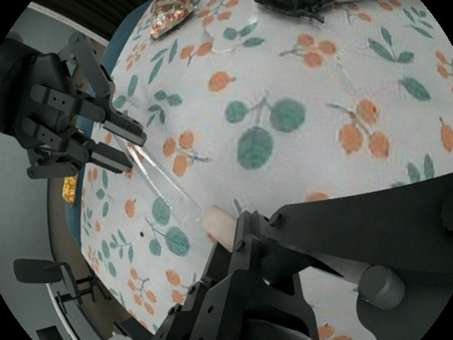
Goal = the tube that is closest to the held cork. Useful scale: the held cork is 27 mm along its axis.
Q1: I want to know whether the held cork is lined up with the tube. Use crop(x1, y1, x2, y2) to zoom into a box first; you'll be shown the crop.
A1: crop(140, 160, 240, 260)
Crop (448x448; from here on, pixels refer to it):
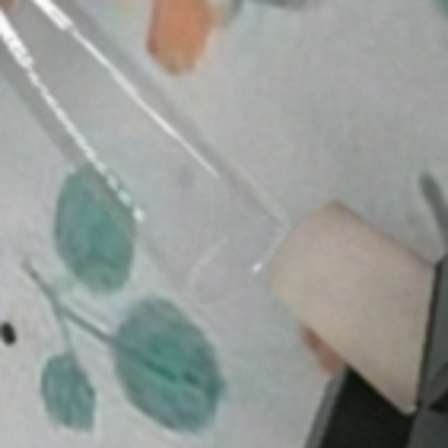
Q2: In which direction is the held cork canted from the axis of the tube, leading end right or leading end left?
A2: left
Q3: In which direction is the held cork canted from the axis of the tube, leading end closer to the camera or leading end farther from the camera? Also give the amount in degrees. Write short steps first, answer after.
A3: If it were straight, the held cork would be seen about 73° from end-on
It's seen about 73° from end-on
Its back end leans 73 - 73 = 0°
=> 0°
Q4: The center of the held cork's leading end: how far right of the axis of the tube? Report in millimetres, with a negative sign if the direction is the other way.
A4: 8.4
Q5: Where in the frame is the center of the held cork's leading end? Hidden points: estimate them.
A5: [302, 243]
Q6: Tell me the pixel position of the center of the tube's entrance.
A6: [239, 261]
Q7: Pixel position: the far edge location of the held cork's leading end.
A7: [312, 255]
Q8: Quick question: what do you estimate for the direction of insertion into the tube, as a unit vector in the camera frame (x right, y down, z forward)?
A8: [-0.71, -0.59, 0.38]
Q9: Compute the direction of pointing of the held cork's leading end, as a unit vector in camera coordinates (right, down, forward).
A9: [-0.77, -0.53, 0.36]
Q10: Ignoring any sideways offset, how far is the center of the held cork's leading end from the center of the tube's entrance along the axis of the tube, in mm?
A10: 4.6 mm
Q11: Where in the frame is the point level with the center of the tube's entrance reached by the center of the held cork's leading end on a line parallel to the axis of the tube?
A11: [280, 221]
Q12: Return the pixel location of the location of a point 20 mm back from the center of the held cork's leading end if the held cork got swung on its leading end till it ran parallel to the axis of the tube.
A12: [403, 340]
